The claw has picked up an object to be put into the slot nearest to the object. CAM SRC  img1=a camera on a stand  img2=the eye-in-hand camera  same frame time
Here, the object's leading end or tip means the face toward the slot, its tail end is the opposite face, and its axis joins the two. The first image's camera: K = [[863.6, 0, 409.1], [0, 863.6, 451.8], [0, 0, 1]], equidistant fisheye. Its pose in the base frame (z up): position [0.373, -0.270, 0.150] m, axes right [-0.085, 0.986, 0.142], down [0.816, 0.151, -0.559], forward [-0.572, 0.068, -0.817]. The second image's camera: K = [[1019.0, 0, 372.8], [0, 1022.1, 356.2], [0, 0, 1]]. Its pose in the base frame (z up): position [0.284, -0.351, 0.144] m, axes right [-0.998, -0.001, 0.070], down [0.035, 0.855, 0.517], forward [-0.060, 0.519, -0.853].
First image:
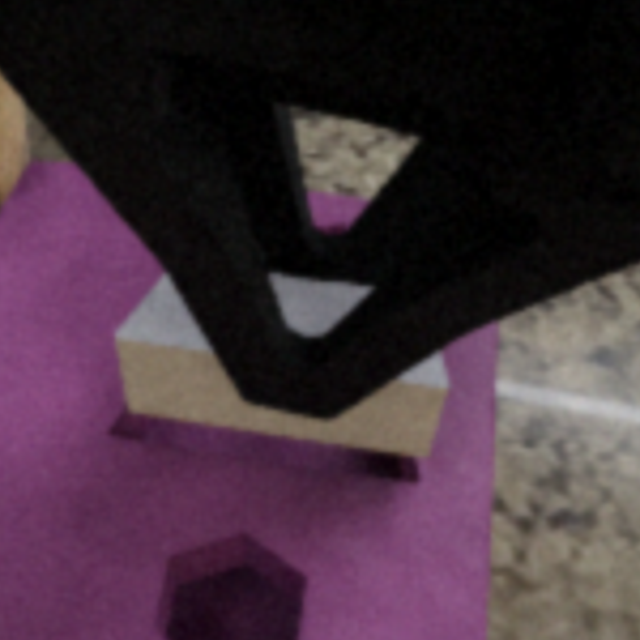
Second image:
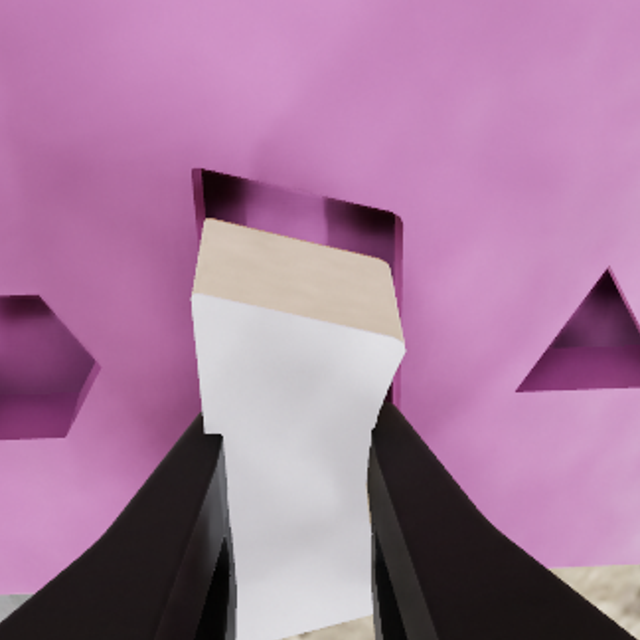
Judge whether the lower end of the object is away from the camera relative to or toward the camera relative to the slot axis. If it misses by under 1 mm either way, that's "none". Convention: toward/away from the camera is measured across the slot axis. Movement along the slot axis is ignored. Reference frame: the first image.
none
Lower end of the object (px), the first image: [287, 384]
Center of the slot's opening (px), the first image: [273, 400]
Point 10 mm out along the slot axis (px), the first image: [275, 362]
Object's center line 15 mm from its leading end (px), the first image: [290, 321]
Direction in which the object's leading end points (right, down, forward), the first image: [-0.15, 0.56, 0.82]
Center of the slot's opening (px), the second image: [305, 360]
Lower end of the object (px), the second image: [305, 397]
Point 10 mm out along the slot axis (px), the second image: [306, 404]
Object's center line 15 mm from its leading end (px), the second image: [307, 472]
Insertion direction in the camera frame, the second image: [-0.07, -0.52, 0.85]
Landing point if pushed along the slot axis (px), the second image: [304, 374]
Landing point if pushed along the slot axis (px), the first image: [286, 403]
